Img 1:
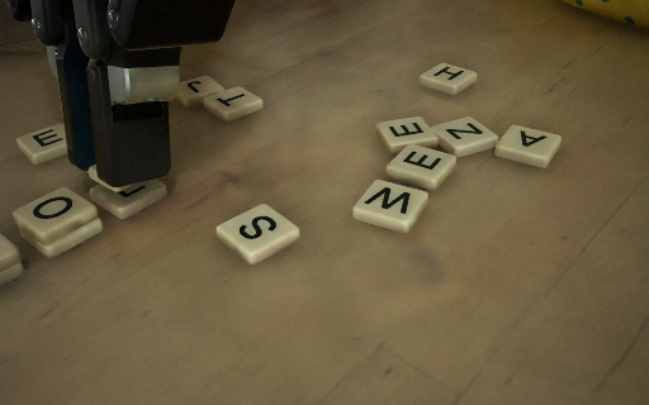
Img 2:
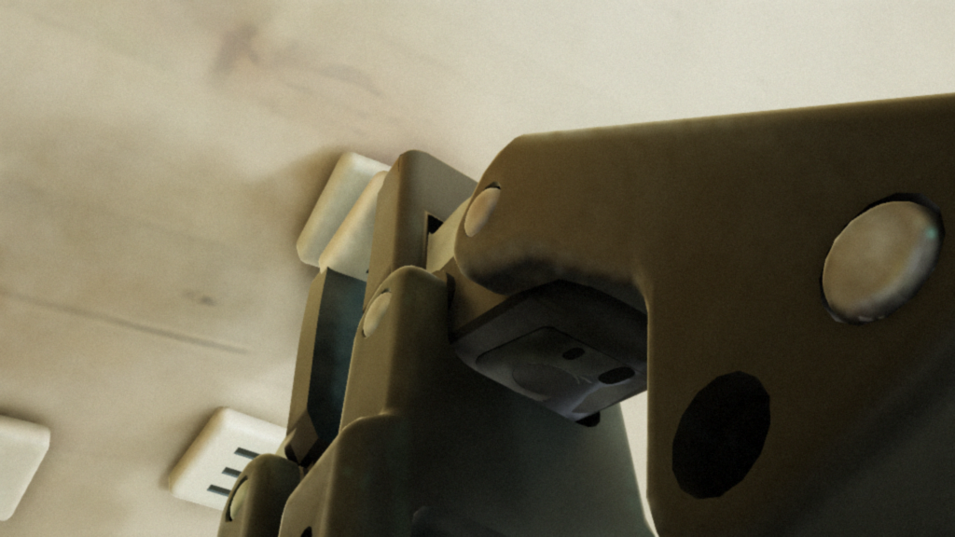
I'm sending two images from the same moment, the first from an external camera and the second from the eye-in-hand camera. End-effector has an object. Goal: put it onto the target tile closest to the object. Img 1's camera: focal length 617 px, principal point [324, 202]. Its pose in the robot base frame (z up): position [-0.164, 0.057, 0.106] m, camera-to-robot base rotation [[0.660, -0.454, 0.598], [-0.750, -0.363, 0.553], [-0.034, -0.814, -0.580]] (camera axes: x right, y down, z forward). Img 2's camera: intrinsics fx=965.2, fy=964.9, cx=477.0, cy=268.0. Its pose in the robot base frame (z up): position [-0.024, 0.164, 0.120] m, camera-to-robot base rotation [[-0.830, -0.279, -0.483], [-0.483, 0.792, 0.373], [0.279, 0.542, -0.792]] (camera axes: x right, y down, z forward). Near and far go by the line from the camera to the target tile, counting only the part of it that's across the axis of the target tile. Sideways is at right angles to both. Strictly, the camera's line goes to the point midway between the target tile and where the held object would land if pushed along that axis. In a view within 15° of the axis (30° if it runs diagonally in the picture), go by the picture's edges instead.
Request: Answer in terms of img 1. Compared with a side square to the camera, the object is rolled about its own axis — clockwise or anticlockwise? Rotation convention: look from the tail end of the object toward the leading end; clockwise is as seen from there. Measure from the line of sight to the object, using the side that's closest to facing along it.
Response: anticlockwise

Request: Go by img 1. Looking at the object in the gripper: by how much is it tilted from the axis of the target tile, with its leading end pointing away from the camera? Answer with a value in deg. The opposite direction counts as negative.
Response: -5

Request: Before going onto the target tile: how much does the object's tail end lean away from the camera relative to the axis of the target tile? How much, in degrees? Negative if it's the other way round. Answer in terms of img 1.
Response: 5

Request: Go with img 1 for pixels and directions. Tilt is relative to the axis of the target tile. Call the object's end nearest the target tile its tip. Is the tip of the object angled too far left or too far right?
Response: Too far right

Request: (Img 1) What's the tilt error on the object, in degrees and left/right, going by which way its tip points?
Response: 5° right

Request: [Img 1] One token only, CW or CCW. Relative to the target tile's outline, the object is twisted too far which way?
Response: CW

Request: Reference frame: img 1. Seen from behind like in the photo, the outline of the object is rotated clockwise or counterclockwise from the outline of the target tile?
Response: clockwise

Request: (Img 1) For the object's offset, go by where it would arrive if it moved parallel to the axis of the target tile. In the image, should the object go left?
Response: Yes

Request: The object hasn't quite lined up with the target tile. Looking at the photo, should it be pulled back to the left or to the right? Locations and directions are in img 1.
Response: It should be pulled back to the left.

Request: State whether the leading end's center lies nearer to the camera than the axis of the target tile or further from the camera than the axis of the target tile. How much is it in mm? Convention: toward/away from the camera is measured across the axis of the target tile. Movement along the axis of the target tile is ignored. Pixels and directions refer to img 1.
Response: 3.8 mm nearer

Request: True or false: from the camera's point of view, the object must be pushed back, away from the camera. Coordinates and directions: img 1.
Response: True

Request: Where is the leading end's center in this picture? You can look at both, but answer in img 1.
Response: [128, 172]

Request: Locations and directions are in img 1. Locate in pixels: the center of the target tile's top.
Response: [127, 186]

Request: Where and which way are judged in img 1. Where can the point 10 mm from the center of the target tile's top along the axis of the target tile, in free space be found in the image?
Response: [120, 161]

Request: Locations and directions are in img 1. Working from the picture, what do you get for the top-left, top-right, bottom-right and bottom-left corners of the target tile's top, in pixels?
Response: [86, 189], [134, 165], [167, 183], [118, 210]

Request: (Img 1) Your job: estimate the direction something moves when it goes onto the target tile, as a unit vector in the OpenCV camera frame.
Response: [0.03, 0.81, 0.58]

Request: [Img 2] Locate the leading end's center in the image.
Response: [401, 236]

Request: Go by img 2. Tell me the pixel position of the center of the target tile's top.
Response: [377, 231]

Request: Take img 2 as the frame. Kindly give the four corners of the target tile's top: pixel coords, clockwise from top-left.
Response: [348, 160], [457, 200], [402, 295], [295, 263]

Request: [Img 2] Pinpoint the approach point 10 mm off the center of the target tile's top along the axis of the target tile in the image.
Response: [390, 266]

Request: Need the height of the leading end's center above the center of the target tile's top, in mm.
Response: 7.5

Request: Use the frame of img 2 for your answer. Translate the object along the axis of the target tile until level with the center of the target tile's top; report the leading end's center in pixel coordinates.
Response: [390, 211]

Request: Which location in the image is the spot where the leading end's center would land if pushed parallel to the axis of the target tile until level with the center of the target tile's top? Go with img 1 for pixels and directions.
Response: [133, 191]
